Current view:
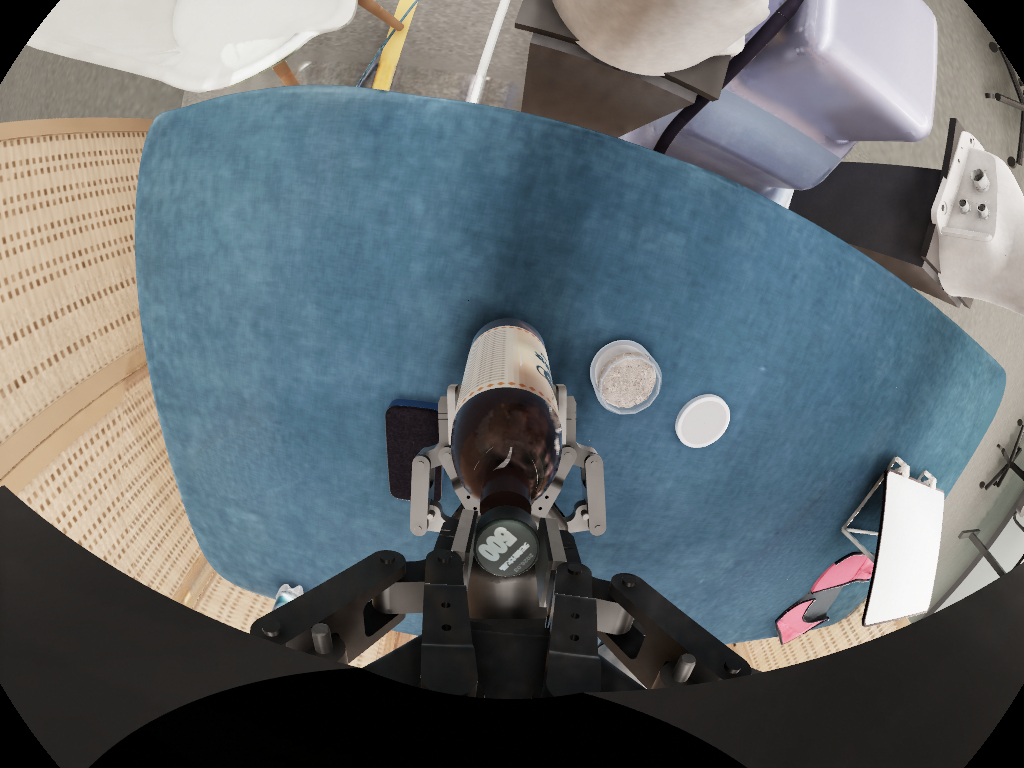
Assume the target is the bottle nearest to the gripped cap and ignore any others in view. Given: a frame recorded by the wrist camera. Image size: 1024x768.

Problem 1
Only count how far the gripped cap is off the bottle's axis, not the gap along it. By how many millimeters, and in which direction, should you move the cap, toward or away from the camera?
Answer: 4.5 mm toward the camera
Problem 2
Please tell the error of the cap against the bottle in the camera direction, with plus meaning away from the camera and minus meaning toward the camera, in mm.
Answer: +4.5 mm
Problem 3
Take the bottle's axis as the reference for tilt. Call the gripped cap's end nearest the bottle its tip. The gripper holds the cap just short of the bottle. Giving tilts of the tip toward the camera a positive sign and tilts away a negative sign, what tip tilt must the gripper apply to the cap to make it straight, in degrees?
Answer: +22°
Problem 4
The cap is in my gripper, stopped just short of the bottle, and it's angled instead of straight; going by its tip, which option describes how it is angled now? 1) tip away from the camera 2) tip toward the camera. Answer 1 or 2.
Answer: 1
